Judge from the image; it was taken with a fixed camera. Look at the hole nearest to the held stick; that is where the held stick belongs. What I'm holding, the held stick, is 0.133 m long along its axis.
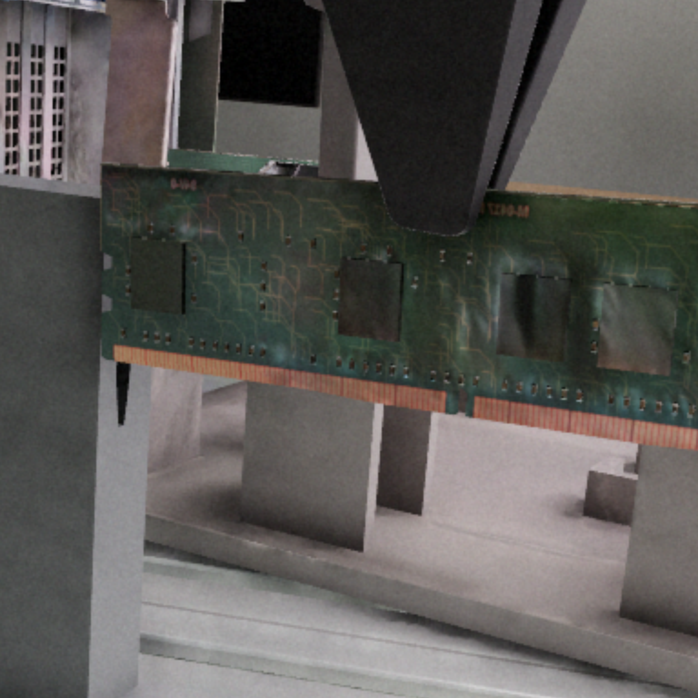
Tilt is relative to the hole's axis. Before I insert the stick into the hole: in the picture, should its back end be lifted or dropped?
Dropped
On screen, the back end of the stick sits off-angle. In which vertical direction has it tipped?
Up
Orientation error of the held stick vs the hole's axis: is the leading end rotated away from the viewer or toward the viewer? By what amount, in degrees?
4° away
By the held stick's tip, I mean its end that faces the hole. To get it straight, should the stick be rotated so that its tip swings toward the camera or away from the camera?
Toward the camera
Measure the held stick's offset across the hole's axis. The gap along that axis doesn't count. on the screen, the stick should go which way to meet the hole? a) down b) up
a
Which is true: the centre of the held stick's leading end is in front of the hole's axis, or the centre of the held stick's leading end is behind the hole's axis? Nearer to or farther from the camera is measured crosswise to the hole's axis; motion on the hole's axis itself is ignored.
in front
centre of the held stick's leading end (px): [103, 261]
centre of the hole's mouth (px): [125, 334]
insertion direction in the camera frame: [-0.92, -0.16, 0.36]
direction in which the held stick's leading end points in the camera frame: [-0.90, -0.13, 0.42]
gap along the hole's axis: 0.4 cm
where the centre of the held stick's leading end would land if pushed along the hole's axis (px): [84, 259]
